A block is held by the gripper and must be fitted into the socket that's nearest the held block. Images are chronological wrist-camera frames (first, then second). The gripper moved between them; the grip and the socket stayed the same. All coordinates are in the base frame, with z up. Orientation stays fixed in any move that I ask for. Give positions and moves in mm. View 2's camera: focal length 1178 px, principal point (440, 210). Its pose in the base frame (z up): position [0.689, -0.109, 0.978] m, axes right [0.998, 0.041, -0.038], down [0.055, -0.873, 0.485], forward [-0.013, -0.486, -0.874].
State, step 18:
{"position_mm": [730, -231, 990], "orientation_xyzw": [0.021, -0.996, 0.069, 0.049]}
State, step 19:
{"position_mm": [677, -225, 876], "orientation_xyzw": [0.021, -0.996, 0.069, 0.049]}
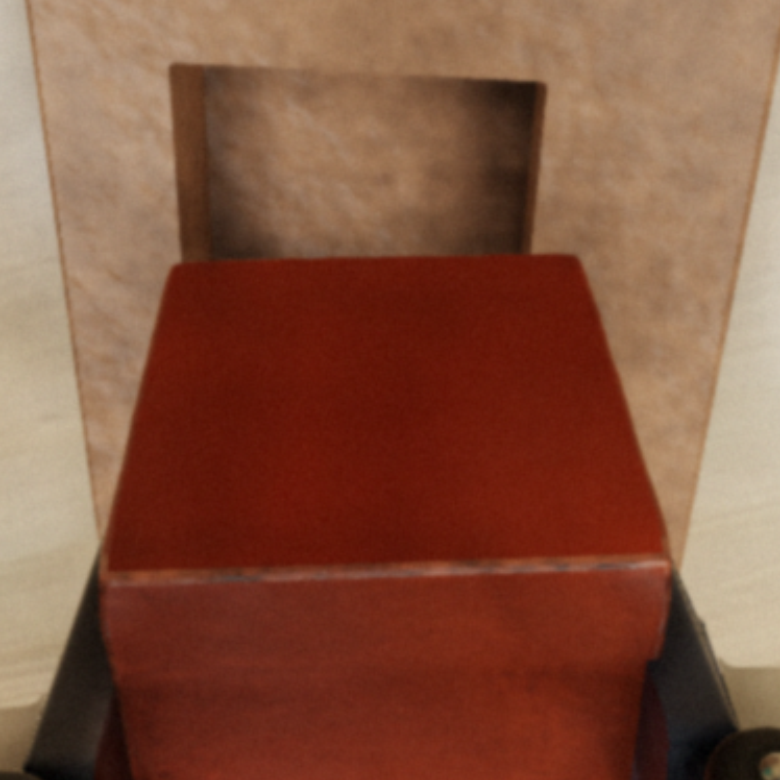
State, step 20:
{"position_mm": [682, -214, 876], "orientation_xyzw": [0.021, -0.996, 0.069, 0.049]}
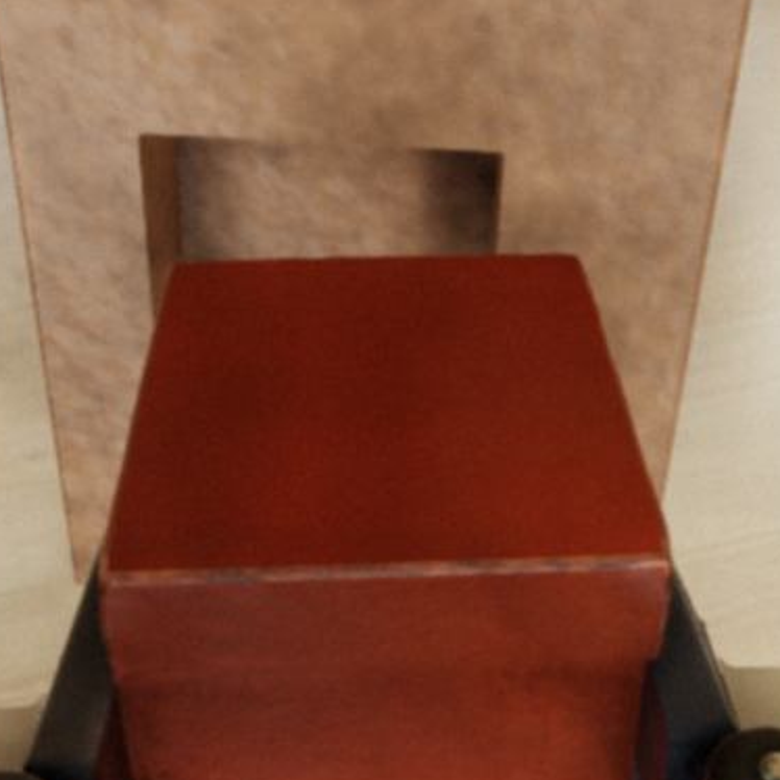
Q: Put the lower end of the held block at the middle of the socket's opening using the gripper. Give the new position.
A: [671, -212, 851]

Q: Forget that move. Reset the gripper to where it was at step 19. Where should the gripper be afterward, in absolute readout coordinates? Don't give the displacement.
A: [677, -225, 876]
